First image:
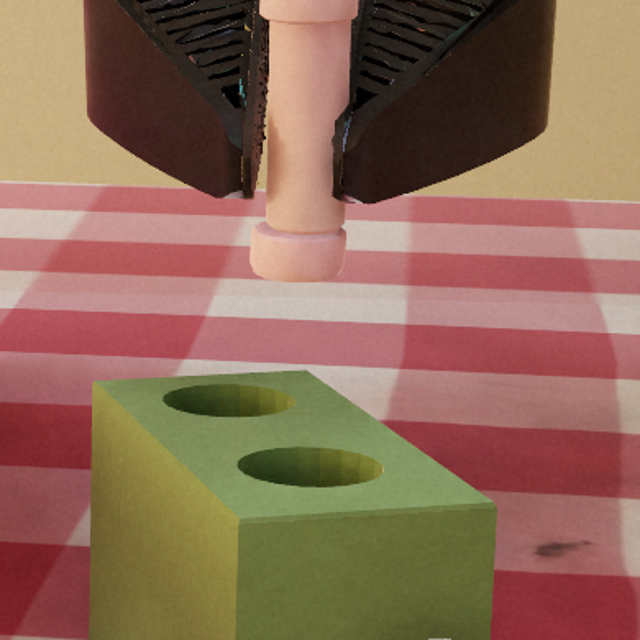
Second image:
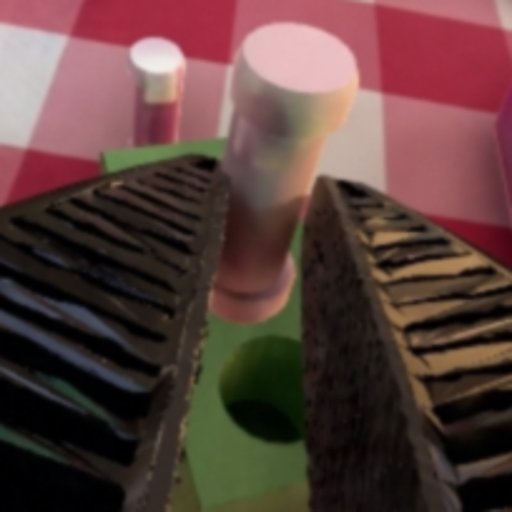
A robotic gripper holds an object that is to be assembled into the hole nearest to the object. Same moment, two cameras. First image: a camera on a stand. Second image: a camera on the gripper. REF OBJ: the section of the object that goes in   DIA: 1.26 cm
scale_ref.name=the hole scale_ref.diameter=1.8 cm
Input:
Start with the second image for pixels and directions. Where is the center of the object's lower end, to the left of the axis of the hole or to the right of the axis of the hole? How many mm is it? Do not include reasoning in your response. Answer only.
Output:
Left, 9.5 mm

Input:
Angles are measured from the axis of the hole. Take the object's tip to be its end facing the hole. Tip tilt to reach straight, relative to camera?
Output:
3° away from the camera.

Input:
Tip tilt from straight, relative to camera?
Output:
3° toward the camera.

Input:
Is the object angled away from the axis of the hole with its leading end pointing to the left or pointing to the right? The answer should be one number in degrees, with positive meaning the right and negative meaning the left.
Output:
1

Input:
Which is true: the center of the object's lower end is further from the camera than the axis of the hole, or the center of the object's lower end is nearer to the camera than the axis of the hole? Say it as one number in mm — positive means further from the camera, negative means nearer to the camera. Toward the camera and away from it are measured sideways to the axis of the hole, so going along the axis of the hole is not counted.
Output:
1.7

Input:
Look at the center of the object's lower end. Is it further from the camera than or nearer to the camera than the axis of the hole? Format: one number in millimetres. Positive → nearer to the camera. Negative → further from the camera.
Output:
-1.7
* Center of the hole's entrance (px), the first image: [228, 400]
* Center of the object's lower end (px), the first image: [296, 271]
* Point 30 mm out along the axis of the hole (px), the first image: [234, 183]
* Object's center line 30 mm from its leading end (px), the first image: [304, 46]
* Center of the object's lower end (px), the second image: [241, 290]
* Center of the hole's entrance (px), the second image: [278, 387]
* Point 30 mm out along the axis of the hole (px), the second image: [324, 278]
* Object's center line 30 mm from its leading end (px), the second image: [284, 125]
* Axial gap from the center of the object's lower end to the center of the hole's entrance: 19.0 mm
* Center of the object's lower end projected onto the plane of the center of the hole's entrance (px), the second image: [222, 356]
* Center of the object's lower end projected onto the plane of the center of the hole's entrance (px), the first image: [292, 410]

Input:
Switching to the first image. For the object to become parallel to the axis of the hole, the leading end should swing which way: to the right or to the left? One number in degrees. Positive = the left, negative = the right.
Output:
0
